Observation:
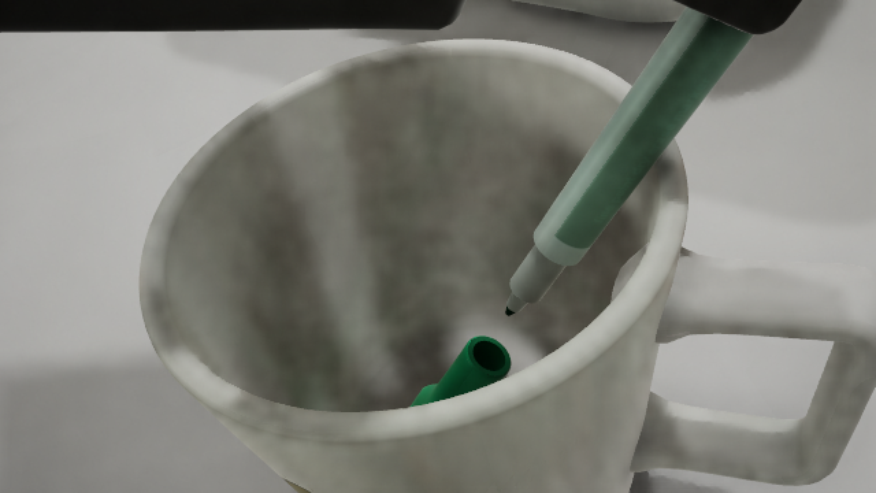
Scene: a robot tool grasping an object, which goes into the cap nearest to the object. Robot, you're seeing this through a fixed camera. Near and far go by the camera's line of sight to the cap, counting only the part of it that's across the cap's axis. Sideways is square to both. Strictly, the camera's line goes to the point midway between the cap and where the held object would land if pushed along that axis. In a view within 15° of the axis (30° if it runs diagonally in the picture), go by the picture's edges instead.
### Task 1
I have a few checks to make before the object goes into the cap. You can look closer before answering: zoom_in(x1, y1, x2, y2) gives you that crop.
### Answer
zoom_in(430, 170, 670, 410)
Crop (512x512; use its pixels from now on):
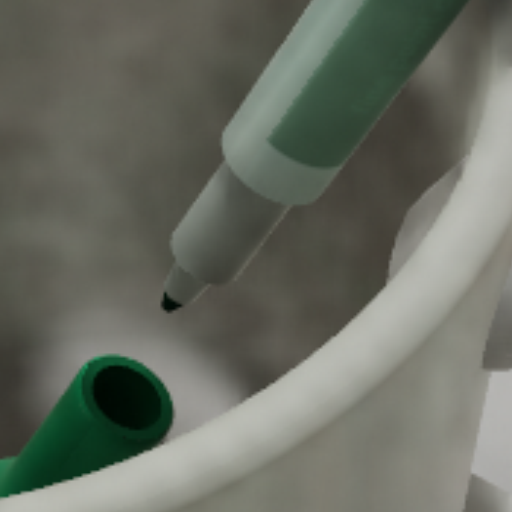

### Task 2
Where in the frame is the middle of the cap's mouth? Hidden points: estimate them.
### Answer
(127, 397)

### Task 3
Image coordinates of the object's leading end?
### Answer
(165, 309)

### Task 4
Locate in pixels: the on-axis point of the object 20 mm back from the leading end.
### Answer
(265, 172)

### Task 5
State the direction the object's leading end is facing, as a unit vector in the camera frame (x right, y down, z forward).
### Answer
[-0.37, 0.65, 0.66]

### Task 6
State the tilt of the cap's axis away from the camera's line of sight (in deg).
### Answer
42.9

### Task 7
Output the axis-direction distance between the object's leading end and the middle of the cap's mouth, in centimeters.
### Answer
0.74

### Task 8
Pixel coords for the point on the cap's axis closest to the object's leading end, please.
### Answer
(160, 353)

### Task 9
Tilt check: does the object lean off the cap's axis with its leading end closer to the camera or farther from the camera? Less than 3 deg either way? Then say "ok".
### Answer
ok

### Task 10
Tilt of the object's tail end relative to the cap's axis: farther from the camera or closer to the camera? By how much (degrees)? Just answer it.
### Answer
1.1 deg farther

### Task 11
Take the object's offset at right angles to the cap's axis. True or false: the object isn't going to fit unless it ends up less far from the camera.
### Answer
True
